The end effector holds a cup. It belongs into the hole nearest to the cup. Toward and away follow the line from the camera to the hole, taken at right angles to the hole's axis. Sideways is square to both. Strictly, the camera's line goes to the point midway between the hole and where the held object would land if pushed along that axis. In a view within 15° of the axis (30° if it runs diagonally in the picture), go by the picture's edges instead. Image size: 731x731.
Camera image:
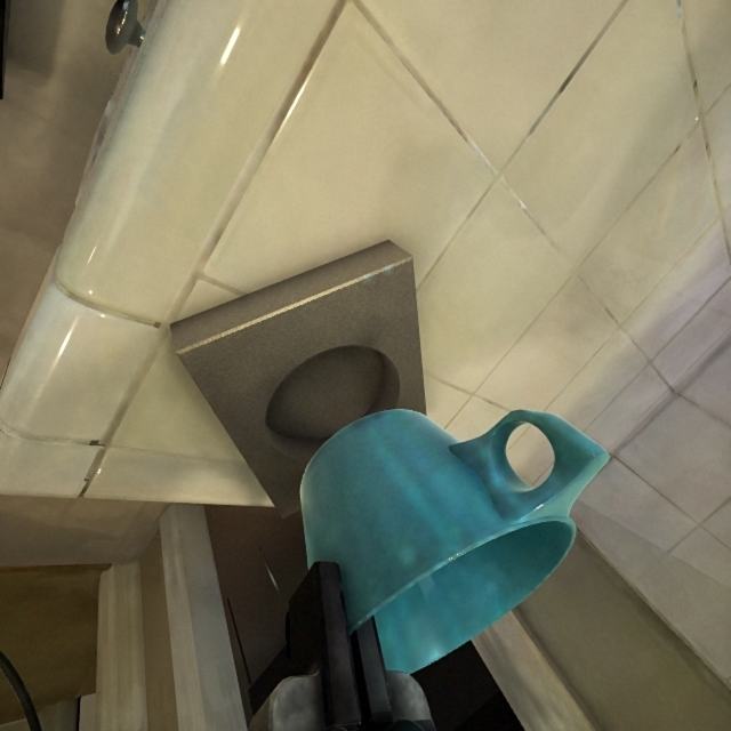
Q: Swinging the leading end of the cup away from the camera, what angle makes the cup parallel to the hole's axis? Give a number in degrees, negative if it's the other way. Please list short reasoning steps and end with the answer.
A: Leading end at (372, 465)
50 mm back along its center line: (434, 570)
If it were straight, that would be at (437, 568)
The difference has a component of 0.5 px closer to the camera
At about 0.95 px/mm, that's 0.5 / 0.95 = 0.5 mm
Its rear end leans asin(0.5 / 50) = 1° that way, so its leading end points farther from the camera
So: -1
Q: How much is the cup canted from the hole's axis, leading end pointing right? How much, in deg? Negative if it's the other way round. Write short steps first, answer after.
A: Leading end at (372, 465)
50 mm back along its center line: (434, 570)
If it were straight, that would be at (437, 568)
The difference has a component of 3.7 px left
At about 2.86 px/mm, that's 3.7 / 2.86 = 1.3 mm
Its rear end leans asin(1.3 / 50) = 1° that way, so its leading end points right
So: 1
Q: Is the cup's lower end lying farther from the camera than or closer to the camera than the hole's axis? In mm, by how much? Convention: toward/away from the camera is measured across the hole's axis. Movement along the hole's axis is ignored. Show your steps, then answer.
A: Leading end at (372, 465), hole at (338, 408)
Gap along the axis ≈ 44.0 mm
Pushed straight in, it lands at (334, 403)
Its miss has a component of 6.2 px closer to the camera
Scale that way ≈ 1.29 px/mm
Offset = 6.2 / 1.29 = 4.8 mm
So: 4.8 mm closer
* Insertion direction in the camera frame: [-0.44, -0.56, 0.70]
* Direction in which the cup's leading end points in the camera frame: [-0.42, -0.56, 0.71]
